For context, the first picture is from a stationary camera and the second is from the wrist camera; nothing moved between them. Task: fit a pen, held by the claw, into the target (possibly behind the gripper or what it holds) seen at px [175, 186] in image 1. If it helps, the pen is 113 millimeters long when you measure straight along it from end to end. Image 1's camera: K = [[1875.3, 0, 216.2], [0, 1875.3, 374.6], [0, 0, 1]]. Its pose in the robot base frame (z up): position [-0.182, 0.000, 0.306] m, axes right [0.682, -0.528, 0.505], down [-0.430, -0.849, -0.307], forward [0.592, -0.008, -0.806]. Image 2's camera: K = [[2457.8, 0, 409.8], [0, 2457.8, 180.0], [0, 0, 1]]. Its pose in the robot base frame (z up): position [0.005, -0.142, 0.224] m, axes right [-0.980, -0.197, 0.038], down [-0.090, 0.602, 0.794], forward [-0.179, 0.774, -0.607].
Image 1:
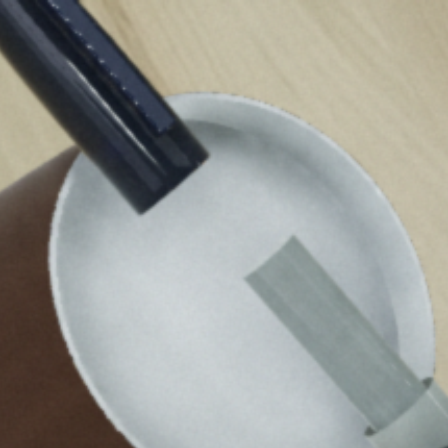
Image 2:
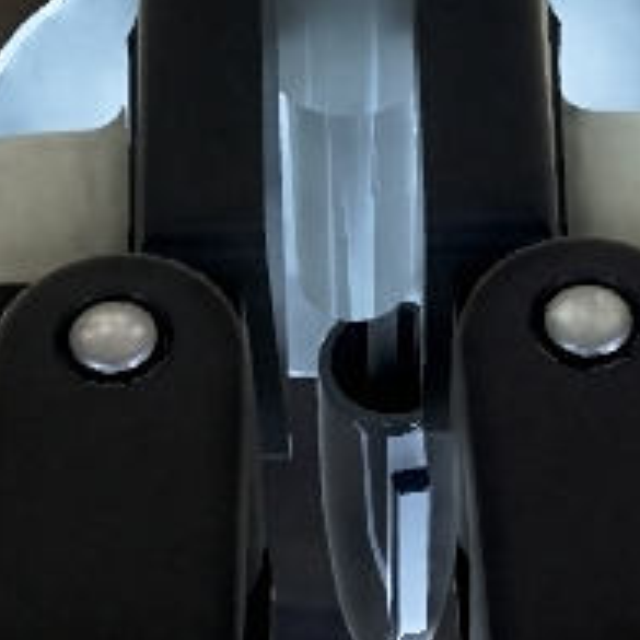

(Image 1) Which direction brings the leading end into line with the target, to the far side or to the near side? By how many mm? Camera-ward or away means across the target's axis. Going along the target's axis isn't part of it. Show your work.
Image 1: leading end at (267, 255), target at (175, 186)
Image 2: leading end at (355, 272), target at (392, 360)
Let g be the gap along the axis, d the offset away from image 1's camera, and s the offset to the right in image 1
s ≈ 3.2 mm
In image 1 it looks 14.7 mm out along the axis: 1.0 g - 0.03 d = 14.7
In image 2 it looks -2.9 mm across the axis (right is positive): -0.65 d - 0.76 s = -2.9
Solving: g = 14.7 mm, d = 0.7 mm
=> Near side, 0.7 mm

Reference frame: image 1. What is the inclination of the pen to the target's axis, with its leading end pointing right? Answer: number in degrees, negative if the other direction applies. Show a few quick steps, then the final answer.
Leading end at (267, 255)
30 mm back along its center line: (414, 425)
If it were straight, that would be at (413, 426)
The difference has a component of 1.6 px right
At about 7.52 px/mm, that's 1.6 / 7.52 = 0.2 mm
Its back end leans asin(0.2 / 30) = 0° that way
=> 0

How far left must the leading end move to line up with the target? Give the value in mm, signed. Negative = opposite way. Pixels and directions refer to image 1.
+3.2
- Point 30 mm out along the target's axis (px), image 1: (324, 359)
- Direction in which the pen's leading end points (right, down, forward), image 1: [-0.66, -0.75, -0.12]
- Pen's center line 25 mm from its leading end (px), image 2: (349, 63)
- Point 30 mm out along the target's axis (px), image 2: (393, 132)
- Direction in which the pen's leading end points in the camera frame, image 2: [0.00, 0.60, 0.80]
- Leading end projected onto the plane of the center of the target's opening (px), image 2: (357, 376)
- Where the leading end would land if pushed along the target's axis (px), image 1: (194, 170)
